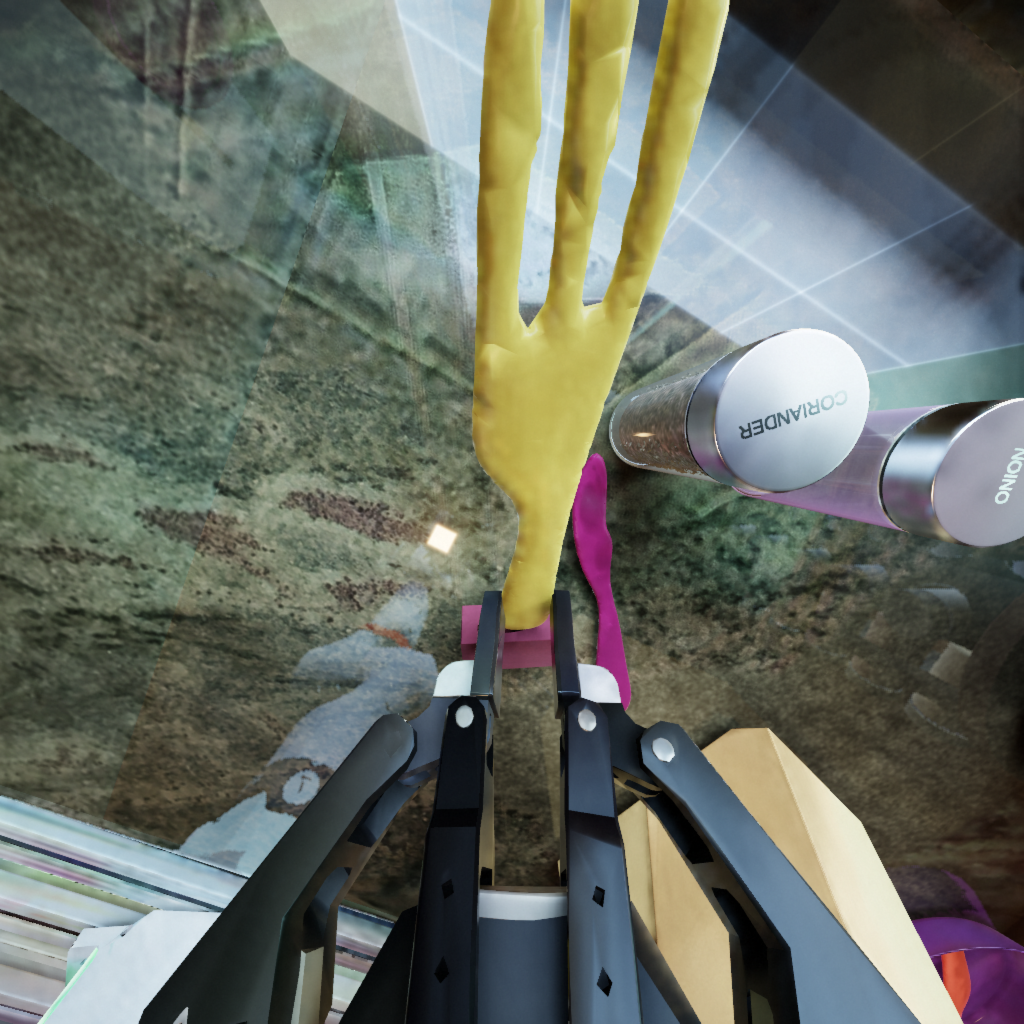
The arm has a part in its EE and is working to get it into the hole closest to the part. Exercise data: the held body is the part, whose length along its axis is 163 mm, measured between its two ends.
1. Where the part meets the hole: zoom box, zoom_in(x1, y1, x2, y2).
zoom_in(430, 470, 610, 650)
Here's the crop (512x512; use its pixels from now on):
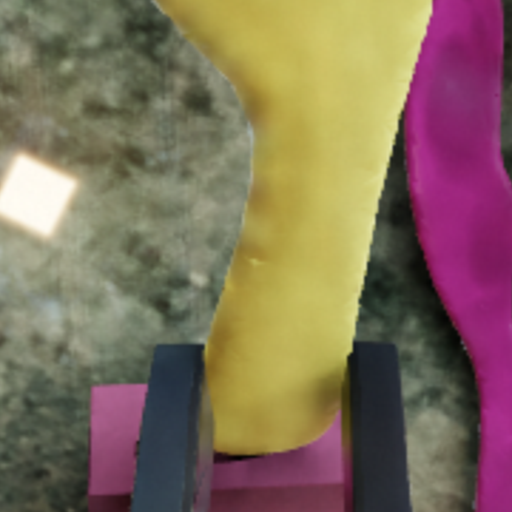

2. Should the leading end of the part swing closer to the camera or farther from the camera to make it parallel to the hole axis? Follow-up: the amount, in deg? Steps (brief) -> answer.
Leading end at (258, 447)
50 mm back along its center line: (273, 322)
If it were straight, that would be at (288, 272)
The difference has a component of 49.1 px closer to the camera
At about 6.71 px/mm, that's 49.1 / 6.71 = 7.3 mm
Its back end leans asin(7.3 / 50) = 8° that way, so its leading end points farther from the camera
Final answer: 8° closer

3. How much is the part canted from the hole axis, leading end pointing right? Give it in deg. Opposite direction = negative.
+1

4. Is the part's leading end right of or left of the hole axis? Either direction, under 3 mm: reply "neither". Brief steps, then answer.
Leading end at (258, 447), hole at (205, 446)
Gap along the axis ≈ 1.7 mm
Pushed straight in, it lands at (257, 452)
Its miss has a component of 52.2 px right
Scale that way ≈ 5.95 px/mm
Offset = 52.2 / 5.95 = 8.8 mm
Final answer: right

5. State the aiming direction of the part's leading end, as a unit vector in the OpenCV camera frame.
[-0.01, 0.60, 0.80]

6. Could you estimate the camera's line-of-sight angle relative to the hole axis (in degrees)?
25

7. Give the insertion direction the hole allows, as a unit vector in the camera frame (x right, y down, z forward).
[-0.06, 0.70, 0.71]

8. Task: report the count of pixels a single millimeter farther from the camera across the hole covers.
5.7

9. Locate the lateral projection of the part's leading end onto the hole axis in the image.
(206, 441)
